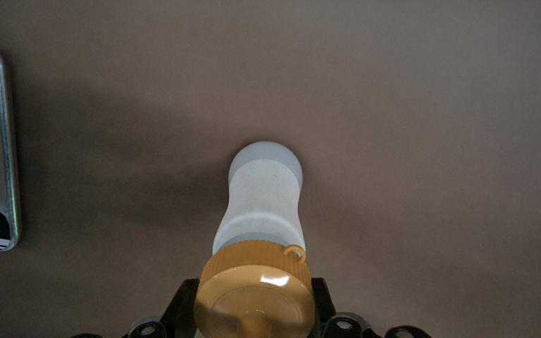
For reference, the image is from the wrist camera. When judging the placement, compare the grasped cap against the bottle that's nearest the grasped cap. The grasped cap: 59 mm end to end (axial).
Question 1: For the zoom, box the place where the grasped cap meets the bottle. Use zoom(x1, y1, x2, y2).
zoom(130, 138, 330, 338)
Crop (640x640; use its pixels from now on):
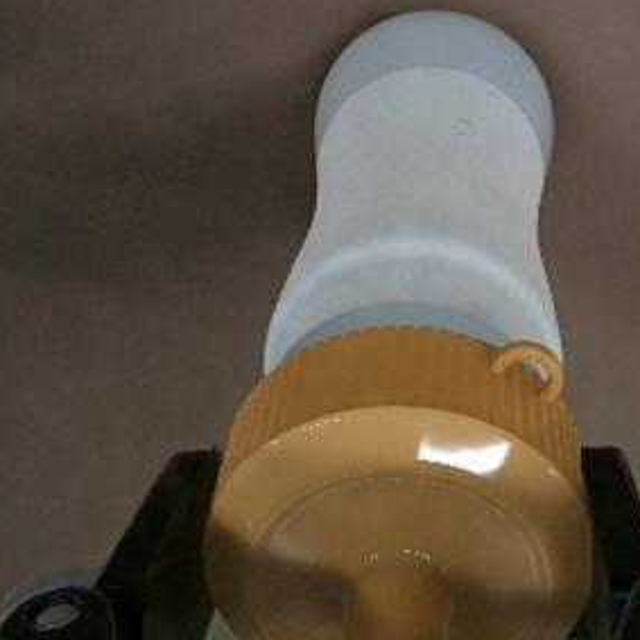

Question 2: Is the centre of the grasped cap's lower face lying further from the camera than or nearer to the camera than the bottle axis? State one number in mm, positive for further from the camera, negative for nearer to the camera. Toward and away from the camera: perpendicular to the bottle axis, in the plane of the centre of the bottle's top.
-0.1

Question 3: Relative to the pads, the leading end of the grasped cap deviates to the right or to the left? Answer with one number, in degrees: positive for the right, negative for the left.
0

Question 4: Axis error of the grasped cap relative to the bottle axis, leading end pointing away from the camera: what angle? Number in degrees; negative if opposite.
-4

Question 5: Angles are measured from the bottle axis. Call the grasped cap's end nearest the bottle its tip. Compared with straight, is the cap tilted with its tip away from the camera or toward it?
It's tilted with its tip toward the camera.
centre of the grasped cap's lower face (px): (405,473)
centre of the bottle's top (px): (412,383)
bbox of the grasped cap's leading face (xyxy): [227, 324, 582, 603]
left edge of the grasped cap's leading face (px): (226,461)
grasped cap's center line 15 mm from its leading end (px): (400,551)
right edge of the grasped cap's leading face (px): (581,484)
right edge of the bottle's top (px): (557,395)
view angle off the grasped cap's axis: 42°
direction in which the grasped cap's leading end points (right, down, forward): [0.00, -0.38, 0.93]
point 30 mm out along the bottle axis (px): (401,504)
